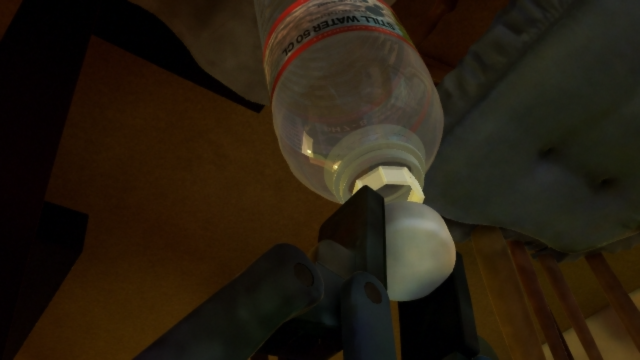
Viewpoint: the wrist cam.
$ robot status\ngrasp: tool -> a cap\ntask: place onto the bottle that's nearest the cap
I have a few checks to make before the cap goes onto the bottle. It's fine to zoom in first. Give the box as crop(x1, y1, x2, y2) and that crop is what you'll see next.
crop(330, 110, 520, 300)
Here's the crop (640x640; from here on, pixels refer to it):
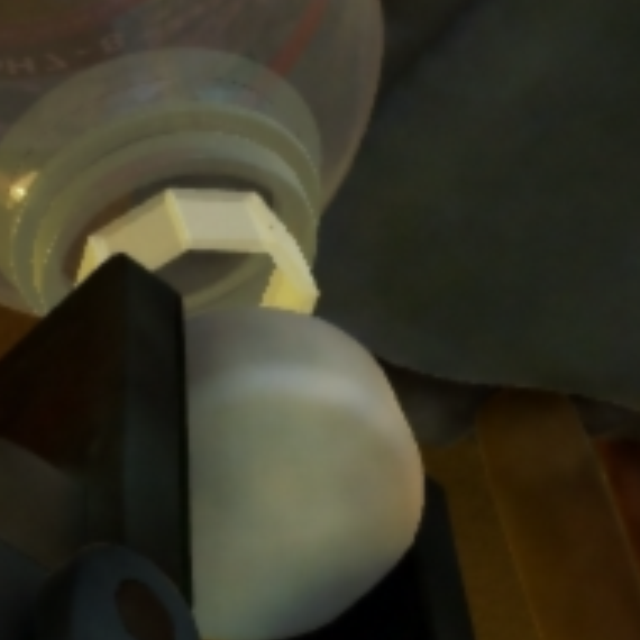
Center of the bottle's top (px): (201, 324)
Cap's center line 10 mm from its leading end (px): (260, 514)
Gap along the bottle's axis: 19 mm
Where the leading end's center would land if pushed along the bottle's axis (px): (183, 299)
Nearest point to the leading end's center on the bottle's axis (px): (255, 471)
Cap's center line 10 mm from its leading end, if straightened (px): (268, 535)

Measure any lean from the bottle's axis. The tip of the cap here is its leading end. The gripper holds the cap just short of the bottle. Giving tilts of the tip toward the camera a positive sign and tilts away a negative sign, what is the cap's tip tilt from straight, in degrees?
-15°

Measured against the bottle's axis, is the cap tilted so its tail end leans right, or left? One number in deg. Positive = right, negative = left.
0

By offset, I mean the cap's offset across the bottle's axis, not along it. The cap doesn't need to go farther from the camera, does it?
Yes, it does.

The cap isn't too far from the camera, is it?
No, it isn't.

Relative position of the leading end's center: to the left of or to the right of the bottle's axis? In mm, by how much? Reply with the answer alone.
Left, 1 mm
